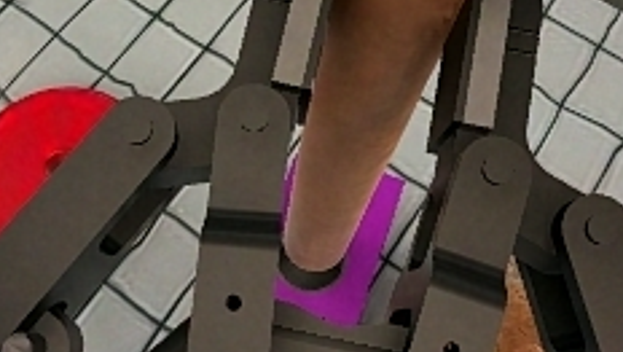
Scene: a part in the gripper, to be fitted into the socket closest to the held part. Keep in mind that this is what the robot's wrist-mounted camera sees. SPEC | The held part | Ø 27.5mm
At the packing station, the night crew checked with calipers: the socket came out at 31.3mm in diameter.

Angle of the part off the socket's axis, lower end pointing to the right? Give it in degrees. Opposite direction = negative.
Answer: -1
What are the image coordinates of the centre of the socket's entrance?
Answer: (310, 256)
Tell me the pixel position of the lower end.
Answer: (314, 241)
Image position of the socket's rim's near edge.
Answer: (301, 288)
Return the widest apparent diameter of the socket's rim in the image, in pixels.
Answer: 68
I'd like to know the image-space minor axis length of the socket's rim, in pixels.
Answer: 65
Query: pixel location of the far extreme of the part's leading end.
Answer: (322, 212)
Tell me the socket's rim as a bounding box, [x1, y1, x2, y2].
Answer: [276, 224, 344, 290]
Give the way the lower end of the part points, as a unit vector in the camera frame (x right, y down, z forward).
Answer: [-0.07, 0.36, 0.93]
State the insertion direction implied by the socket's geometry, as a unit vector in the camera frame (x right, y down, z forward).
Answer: [-0.06, 0.37, 0.93]
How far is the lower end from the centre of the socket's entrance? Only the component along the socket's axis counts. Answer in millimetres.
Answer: Hard to tell at this size: about 0 to 33 mm. A closer look would help.
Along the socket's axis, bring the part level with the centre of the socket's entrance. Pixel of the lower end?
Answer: (310, 256)
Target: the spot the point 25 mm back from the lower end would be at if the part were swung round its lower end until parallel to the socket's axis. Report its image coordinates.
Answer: (319, 222)
